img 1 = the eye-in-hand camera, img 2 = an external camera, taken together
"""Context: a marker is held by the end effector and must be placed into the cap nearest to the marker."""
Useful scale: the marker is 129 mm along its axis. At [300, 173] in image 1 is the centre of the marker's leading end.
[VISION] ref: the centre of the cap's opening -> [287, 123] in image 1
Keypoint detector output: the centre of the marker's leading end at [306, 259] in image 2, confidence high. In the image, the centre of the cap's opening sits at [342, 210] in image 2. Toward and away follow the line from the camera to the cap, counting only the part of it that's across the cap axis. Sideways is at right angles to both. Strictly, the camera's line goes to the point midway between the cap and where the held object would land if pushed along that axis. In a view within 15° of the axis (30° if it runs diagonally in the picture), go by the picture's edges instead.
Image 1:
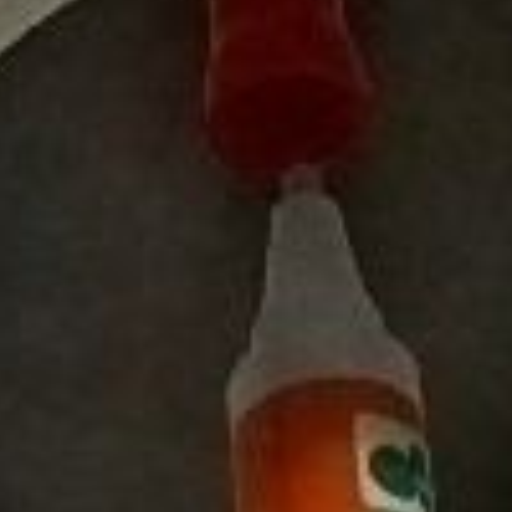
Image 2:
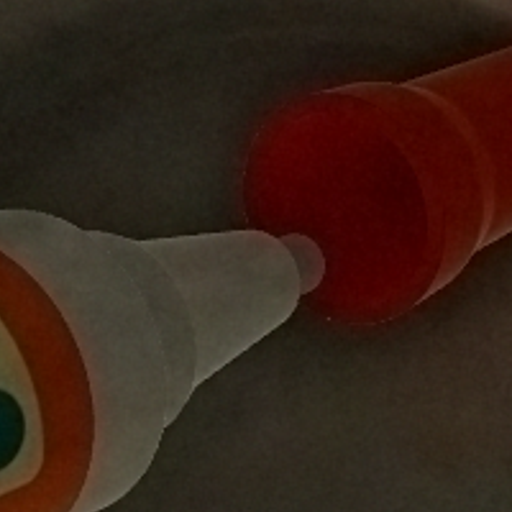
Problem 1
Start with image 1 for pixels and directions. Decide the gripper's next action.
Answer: Tilt the marker's rear end 4° away from the viewer, pivoting on its leading end. Then slide it straight in.
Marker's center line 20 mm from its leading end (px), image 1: [317, 343]
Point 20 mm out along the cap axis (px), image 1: [306, 299]
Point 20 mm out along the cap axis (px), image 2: [142, 302]
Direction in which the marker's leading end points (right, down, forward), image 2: [0.42, -0.21, 0.88]
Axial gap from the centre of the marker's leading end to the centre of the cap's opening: 4.4 mm
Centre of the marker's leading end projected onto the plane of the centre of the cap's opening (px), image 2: [346, 240]
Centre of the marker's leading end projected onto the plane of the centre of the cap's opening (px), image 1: [296, 135]
